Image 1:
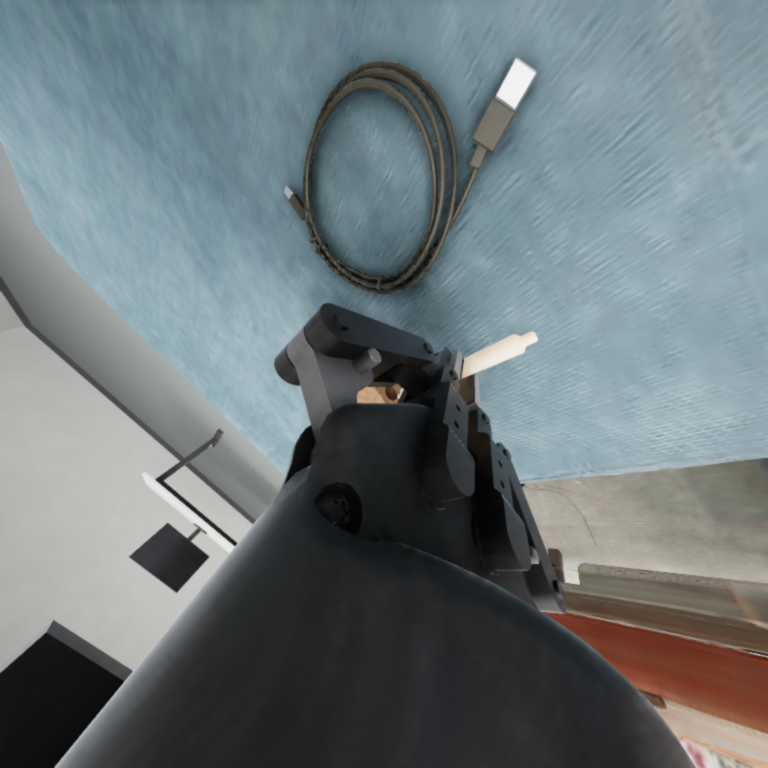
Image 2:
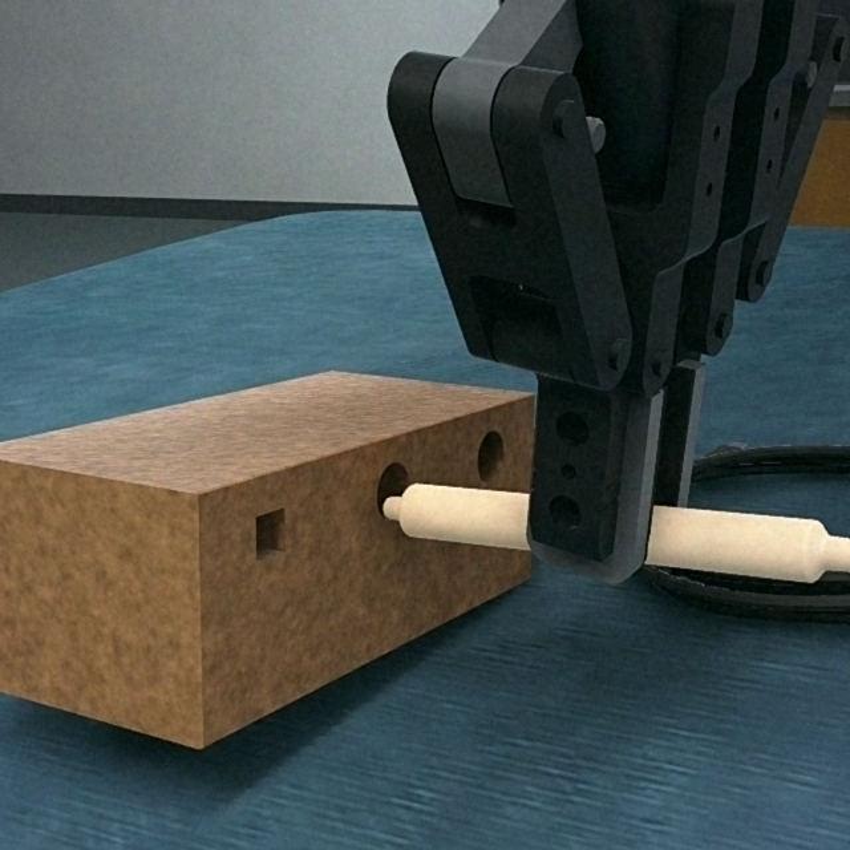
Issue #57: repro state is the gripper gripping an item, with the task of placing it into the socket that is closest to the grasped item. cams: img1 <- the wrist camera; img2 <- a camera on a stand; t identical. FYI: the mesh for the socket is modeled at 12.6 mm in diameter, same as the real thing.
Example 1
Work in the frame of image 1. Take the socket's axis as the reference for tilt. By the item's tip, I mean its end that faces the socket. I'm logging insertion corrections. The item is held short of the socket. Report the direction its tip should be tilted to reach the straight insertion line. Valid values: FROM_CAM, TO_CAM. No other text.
TO_CAM

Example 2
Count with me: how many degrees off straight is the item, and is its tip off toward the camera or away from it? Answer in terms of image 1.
3 degrees, away from the camera.

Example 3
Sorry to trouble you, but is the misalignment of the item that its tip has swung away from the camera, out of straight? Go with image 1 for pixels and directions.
Yes

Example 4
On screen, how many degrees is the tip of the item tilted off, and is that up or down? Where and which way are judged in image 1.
2°, up

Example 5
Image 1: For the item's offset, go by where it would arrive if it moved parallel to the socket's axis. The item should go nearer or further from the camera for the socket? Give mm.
Nearer, 2.9 mm.

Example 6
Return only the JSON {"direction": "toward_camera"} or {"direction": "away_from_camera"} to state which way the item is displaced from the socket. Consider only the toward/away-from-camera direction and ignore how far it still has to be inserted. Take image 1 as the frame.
{"direction": "away_from_camera"}

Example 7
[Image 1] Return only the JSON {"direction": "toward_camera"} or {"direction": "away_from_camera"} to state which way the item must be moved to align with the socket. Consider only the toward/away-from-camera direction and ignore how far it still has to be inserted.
{"direction": "toward_camera"}

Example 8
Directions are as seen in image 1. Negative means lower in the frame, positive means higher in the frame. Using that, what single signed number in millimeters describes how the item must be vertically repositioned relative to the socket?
+5.8 mm

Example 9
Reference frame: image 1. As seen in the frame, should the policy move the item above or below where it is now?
Above

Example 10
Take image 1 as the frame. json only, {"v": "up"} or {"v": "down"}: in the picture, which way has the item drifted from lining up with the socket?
{"v": "down"}
